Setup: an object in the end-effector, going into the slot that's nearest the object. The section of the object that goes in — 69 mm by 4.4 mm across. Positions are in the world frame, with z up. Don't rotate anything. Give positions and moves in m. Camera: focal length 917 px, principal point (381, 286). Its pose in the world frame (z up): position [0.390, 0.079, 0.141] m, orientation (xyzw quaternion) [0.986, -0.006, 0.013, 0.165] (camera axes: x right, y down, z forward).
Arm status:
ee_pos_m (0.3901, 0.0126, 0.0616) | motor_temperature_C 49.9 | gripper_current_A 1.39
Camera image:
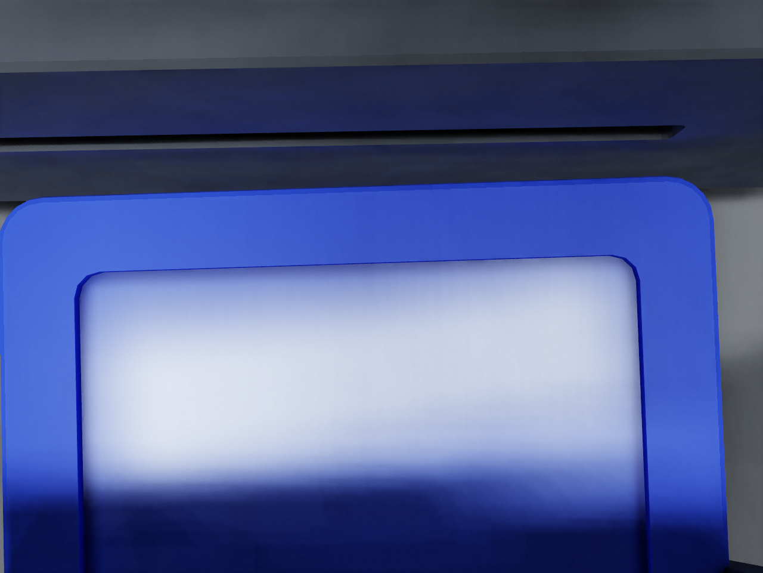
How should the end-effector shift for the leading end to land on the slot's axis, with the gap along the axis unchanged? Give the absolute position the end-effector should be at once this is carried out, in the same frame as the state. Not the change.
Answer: (0.3847, 0.0152, 0.0677)

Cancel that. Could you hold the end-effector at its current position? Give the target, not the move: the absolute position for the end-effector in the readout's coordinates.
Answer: (0.3901, 0.0126, 0.0616)
